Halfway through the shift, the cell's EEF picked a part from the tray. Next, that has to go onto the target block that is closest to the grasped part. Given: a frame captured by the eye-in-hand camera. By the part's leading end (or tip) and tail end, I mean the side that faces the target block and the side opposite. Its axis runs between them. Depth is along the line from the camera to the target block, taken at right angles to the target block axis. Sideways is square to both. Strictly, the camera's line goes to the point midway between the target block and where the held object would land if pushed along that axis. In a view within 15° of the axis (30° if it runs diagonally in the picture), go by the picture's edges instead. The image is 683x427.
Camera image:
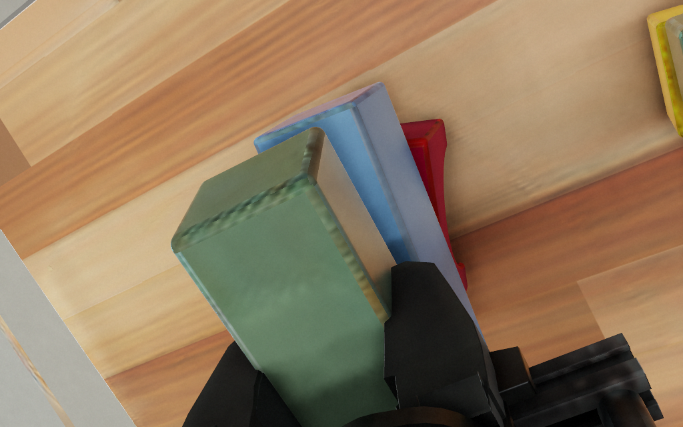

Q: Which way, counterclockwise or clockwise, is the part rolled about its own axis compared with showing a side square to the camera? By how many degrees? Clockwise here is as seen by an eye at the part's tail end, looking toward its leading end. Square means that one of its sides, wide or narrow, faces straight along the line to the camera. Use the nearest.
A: Counterclockwise, 28.6 degrees
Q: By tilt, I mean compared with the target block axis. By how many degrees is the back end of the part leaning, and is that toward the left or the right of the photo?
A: 16.0°, toward the right.
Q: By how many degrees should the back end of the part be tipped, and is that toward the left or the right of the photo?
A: 16.0°, toward the left.
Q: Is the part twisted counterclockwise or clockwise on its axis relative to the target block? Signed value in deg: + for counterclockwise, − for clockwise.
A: +2.3
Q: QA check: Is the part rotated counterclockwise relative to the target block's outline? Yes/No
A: Yes
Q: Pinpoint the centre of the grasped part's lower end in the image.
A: (351, 307)
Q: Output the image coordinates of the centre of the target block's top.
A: (368, 282)
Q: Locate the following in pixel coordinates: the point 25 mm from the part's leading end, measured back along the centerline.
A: (349, 375)
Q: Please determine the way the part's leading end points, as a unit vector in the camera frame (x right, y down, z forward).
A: [0.03, -0.43, 0.90]
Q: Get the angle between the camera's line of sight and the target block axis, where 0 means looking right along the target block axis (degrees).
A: 30.5 degrees
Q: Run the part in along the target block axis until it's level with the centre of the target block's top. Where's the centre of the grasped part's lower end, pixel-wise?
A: (367, 282)
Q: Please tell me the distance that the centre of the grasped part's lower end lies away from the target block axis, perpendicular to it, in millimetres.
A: 0 mm
